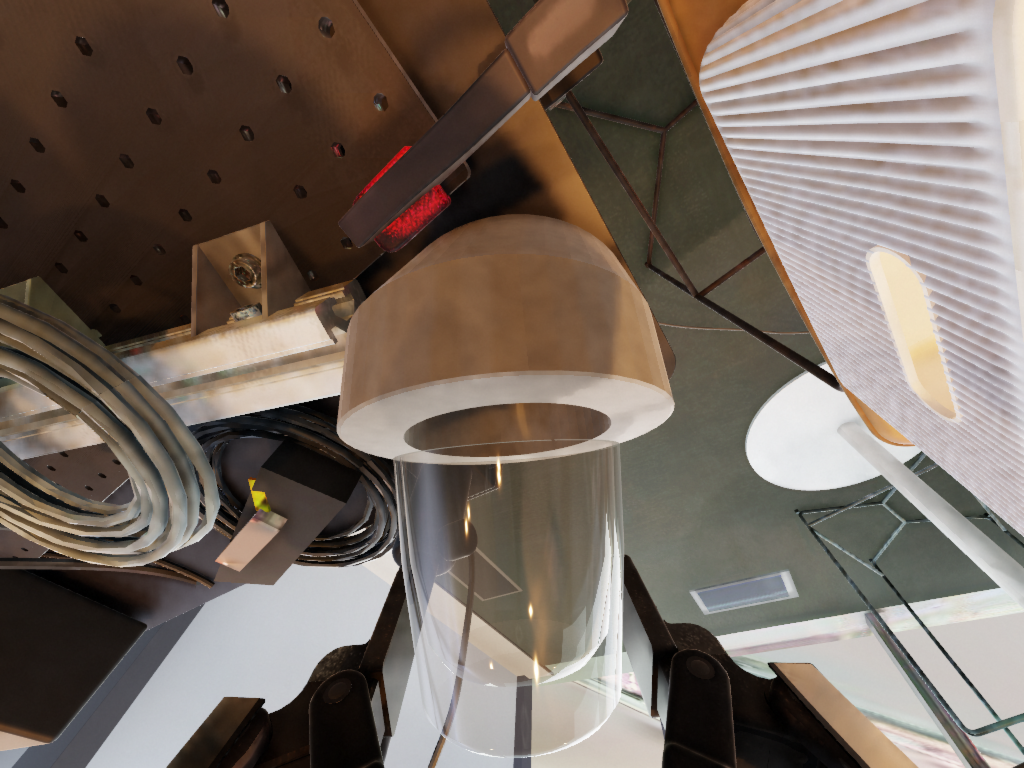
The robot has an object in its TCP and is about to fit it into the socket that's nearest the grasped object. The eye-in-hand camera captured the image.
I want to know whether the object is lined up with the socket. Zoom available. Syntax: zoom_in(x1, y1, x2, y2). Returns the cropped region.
zoom_in(210, 208, 770, 768)
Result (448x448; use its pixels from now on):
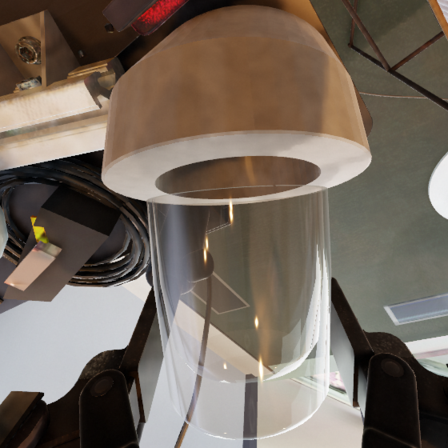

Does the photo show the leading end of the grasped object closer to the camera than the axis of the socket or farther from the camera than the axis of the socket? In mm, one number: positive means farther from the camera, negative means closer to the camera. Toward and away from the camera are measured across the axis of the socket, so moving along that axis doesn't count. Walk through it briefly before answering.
Leading end at [237, 196], socket at [238, 182]
Gap along the axis ≈ 9.5 mm
Pushed straight in, it lands at [236, 175]
Its miss has a component of 7.1 px closer to the camera
Scale that way ≈ 0.53 px/mm
Offset = 7.1 / 0.53 = 13.4 mm
So: -13.4

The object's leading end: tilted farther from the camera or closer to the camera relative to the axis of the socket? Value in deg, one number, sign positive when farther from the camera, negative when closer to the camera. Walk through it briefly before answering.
Leading end at [237, 196]
50 mm back along its center line: [245, 324]
If it were straight, that would be at [247, 328]
The difference has a component of 3.3 px farther from the camera
At about 0.56 px/mm, that's 3.3 / 0.56 = 5.9 mm
Its tail end leans asin(5.9 / 50) = 7° that way, so its leading end points closer to the camera
So: -7

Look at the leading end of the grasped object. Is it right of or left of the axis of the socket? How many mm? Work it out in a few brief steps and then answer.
Leading end at [237, 196], socket at [238, 182]
Gap along the axis ≈ 9.5 mm
Pushed straight in, it lands at [236, 175]
Its miss has a component of 1.8 px left
Scale that way ≈ 2.1 px/mm
Offset = 1.8 / 2.1 = 0.9 mm
So: Left, 0.9 mm
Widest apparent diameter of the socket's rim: 166 px
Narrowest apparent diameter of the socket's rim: 41 px
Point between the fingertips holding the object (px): [244, 293]
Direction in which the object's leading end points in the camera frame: [-0.07, -0.96, 0.26]
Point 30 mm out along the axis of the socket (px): [243, 246]
